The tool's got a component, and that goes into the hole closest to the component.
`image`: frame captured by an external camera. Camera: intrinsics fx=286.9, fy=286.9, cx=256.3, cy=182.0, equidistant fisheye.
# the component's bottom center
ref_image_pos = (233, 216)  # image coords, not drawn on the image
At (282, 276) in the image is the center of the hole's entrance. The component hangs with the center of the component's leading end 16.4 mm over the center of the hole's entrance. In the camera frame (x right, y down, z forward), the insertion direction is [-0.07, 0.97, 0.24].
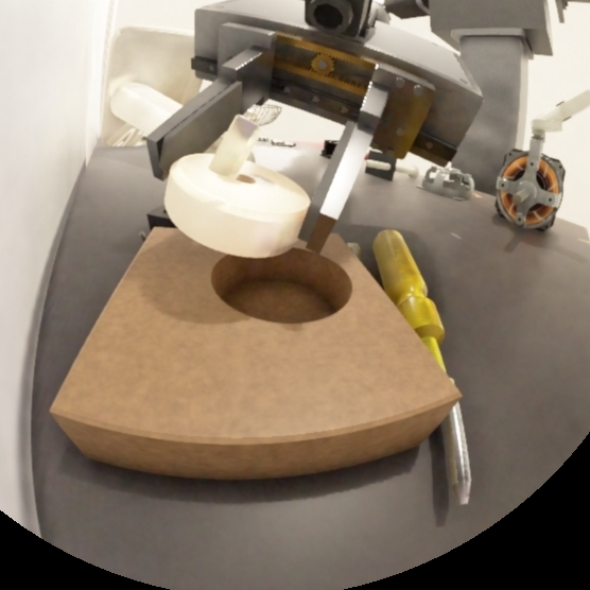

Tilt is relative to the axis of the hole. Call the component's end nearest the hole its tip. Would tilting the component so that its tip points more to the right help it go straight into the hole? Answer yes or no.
yes
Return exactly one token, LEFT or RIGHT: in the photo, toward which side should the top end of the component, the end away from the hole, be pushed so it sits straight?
LEFT
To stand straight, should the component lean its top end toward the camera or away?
away
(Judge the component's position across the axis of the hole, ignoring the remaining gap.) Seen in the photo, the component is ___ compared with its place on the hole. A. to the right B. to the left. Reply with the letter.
B
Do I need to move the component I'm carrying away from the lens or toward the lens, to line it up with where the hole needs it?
I need to move it toward the lens.
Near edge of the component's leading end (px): (221, 253)
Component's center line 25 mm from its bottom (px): (257, 135)
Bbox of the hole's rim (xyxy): [210, 245, 352, 323]
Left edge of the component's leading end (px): (167, 196)
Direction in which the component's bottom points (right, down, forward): [-0.29, 0.90, 0.32]
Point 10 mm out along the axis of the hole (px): (286, 247)
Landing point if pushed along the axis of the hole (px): (231, 264)
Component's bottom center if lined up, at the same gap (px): (288, 226)
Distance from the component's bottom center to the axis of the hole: 0.017 m
